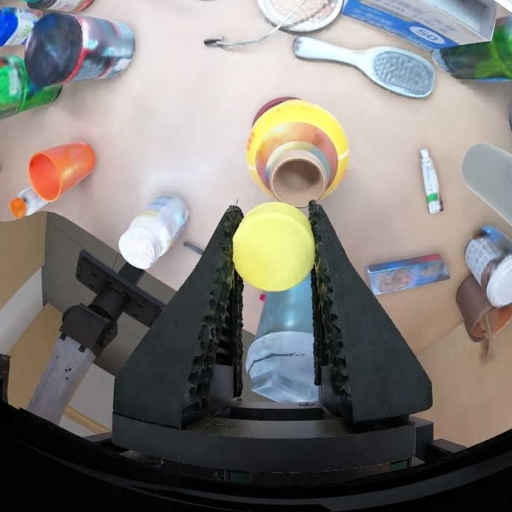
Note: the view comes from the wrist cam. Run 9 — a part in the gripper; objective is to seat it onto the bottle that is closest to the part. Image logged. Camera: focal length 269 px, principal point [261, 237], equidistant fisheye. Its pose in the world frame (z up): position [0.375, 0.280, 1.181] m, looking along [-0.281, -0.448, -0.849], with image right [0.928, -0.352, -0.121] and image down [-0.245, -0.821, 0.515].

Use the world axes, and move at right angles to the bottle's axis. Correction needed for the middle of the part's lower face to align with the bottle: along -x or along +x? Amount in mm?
+x, 12.8 mm

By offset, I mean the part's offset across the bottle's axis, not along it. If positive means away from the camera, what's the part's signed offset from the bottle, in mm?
+15.6 mm

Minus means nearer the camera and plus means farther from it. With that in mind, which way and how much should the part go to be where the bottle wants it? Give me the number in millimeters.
-15.6 mm

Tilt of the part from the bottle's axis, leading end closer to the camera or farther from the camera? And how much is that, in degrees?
Farther, 13 deg

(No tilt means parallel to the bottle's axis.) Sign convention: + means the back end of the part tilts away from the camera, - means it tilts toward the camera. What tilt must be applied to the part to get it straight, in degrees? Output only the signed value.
+13

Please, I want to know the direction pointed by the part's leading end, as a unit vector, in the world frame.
[-0.09, -0.20, -0.98]

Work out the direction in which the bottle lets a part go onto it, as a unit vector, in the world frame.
[0.00, 0.00, -1.00]

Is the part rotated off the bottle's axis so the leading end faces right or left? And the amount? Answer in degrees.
0 deg

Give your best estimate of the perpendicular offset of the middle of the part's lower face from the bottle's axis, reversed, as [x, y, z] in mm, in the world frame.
[12.8, 11.5, 0.0]

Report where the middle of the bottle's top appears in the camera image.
[297, 183]

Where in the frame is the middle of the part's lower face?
[275, 239]

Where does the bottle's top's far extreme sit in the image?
[295, 208]

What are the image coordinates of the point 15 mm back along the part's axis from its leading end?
[272, 253]

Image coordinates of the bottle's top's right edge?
[325, 186]

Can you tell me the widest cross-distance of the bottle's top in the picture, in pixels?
55 px

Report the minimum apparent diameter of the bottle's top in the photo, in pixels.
51 px

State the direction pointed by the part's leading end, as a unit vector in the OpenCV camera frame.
[0.11, -0.32, 0.94]

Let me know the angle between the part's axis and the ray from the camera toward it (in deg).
19 deg

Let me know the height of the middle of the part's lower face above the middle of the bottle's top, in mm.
24.3 mm

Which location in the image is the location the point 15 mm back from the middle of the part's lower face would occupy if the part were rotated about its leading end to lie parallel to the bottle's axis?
[272, 261]
